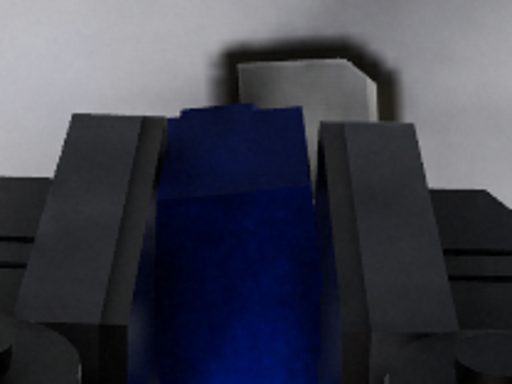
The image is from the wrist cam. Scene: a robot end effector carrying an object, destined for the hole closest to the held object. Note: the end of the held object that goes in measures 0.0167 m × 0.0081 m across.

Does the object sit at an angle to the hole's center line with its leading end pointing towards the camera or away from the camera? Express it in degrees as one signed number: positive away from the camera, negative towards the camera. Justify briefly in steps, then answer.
If it were straight, the object would be seen about 22° from end-on
It's seen about 21° from end-on
Its back end leans 22 - 21 = 1° towards the camera, so its leading end points away from the camera
=> +1
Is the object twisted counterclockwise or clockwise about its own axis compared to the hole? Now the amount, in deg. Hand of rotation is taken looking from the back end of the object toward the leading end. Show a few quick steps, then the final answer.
Across its leading end, its midline runs from [191, 207] to [289, 196]
Matched to the hole, that would run from [191, 205] to [289, 198]
So it's rolled about 3° counterclockwise
=> counterclockwise, 3 degrees
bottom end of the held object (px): [240, 202]
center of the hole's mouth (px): [313, 173]
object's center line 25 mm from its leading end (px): [241, 332]
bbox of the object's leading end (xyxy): [180, 101, 297, 301]
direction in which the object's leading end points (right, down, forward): [0.00, -0.27, 0.96]
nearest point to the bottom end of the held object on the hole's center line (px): [317, 204]
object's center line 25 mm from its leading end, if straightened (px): [244, 340]
